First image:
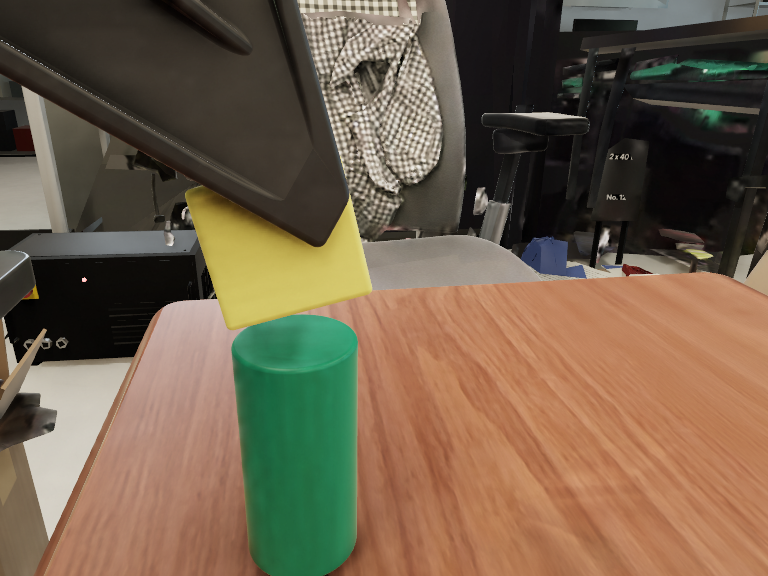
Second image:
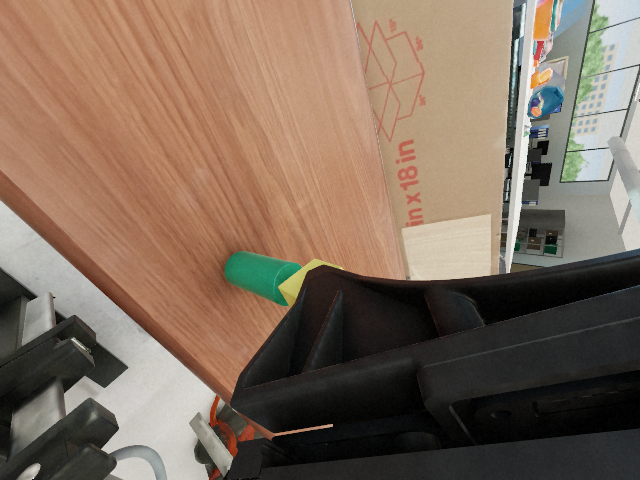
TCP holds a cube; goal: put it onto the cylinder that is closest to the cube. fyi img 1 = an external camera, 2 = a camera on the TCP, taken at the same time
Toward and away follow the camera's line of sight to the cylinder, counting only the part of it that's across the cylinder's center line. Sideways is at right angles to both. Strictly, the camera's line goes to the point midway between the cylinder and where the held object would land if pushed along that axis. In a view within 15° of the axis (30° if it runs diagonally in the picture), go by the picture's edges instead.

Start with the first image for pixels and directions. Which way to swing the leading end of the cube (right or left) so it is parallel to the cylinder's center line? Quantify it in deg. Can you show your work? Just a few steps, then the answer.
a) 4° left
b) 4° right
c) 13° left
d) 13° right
Leading end at (301, 296)
10 mm back along its center line: (289, 254)
If it were straight, that would be at (300, 254)
The difference has a component of 10.4 px left
At about 4.62 px/mm, that's 10.4 / 4.62 = 2.3 mm
Its back end leans asin(2.3 / 10) = 13° that way, so its leading end points right
So: c
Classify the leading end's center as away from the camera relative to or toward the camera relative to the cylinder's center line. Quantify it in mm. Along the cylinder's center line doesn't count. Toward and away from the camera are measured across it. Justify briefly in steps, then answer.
The first image: leading end at (301, 296), cylinder at (295, 338)
The second image: leading end at (306, 288), cylinder at (291, 284)
Let g be the gap along the axis, d the offset away from the first image's camera, and s the offset to the right in the first image
s ≈ 1.9 mm
In the first image it looks 9.3 mm out along the axis: 0.89 g + 0.45 d = 9.3
In the second image it looks 10.1 mm out along the axis: 0.71 g - 0.58 d + 0.4 s = 10.1
Solving: g = 11.5 mm, d = -2.0 mm
So: toward, 2.0 mm
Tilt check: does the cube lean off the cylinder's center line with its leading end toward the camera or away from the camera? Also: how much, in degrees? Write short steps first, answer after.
If it were straight, the cube would be seen about 67° from end-on
It's seen about 77° from end-on
Its back end leans 77 - 67 = 10° away from the camera, so its leading end points toward the camera
So: toward, 10°
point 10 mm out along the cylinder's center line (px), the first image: (293, 299)
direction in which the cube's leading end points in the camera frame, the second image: [-0.55, -0.10, 0.83]
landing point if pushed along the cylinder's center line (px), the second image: (294, 284)
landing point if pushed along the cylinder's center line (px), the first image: (303, 342)
